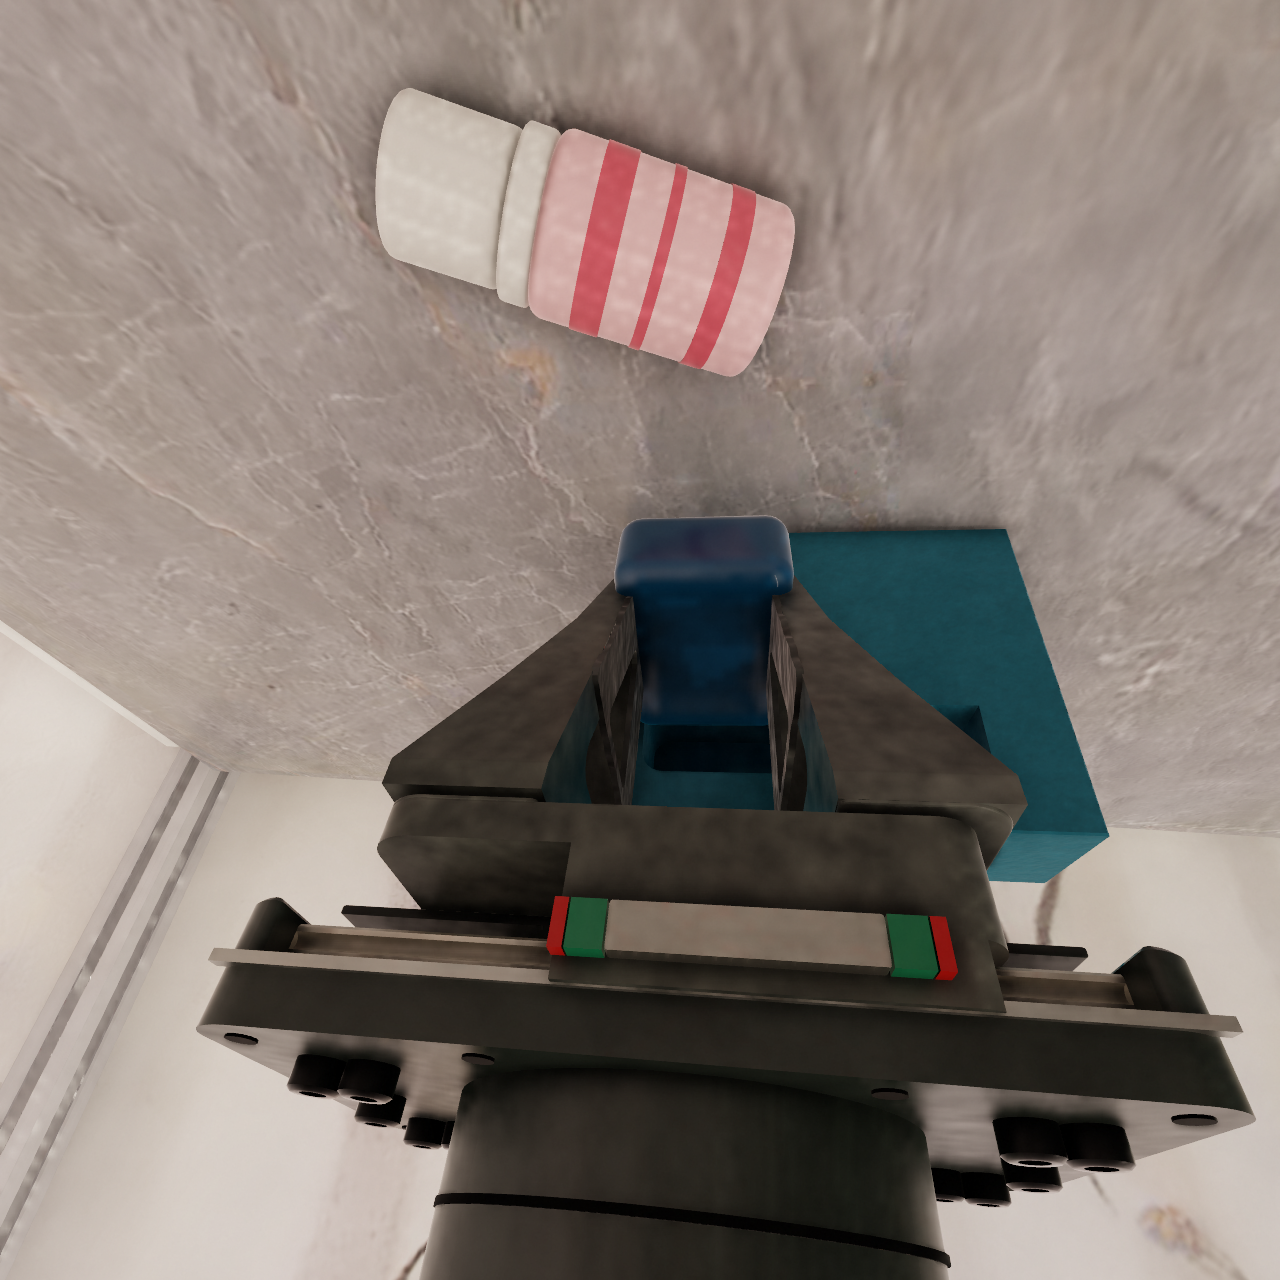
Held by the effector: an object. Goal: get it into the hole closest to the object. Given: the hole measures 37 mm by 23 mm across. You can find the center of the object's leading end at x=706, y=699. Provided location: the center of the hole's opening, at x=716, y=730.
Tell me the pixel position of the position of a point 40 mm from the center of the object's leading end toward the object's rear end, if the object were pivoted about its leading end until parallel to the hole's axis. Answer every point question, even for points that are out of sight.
x=703, y=601
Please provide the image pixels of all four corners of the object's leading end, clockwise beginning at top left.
x=644, y=672, x=770, y=672, x=775, y=730, x=638, y=728
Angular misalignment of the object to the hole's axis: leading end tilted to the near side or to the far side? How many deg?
Near side, 11°
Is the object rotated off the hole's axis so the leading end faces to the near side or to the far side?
Near side
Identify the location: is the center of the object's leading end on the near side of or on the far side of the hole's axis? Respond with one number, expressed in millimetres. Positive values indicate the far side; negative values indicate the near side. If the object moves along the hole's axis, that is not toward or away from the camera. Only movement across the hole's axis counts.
5.7
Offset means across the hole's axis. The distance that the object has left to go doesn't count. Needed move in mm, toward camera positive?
5.7 mm
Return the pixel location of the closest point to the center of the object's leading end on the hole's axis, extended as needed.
x=715, y=719
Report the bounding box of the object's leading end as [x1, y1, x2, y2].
[638, 672, 775, 730]
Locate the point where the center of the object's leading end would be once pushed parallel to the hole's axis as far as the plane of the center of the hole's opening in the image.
x=706, y=710
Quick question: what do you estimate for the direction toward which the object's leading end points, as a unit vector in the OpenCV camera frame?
[0.08, 0.72, 0.69]
